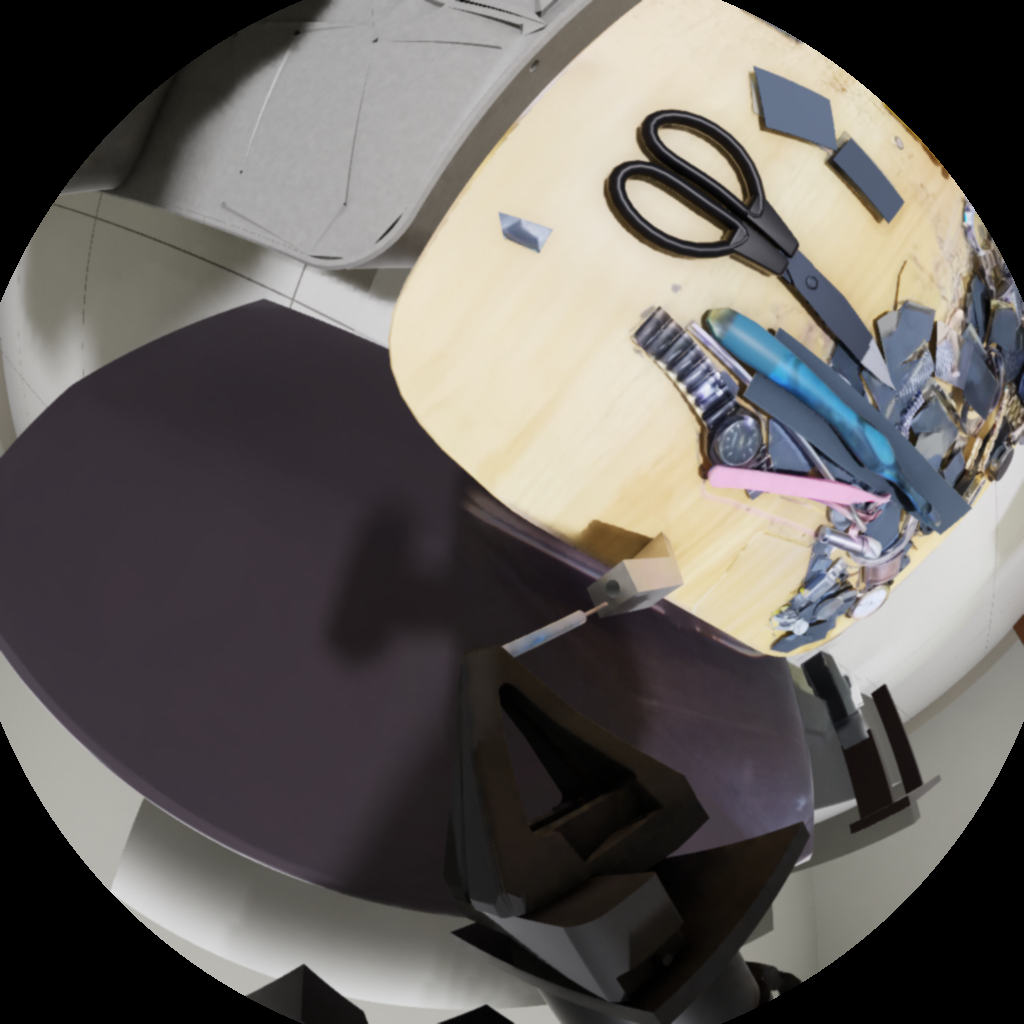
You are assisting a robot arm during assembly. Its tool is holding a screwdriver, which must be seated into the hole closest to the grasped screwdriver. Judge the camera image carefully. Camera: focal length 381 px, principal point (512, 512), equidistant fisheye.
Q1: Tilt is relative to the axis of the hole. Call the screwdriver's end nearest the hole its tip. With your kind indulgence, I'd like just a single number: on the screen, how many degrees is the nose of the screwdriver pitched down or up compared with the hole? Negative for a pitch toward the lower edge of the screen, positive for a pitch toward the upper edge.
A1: +13.7°
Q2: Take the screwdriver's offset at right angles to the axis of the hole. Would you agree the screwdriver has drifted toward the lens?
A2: Yes
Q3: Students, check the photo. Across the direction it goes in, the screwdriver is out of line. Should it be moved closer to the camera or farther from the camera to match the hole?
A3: Farther
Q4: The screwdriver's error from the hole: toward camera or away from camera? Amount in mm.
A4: Toward camera, 3.6 mm.
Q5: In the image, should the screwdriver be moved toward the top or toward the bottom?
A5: Top
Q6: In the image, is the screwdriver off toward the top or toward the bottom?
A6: Bottom
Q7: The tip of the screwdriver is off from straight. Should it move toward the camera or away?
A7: away
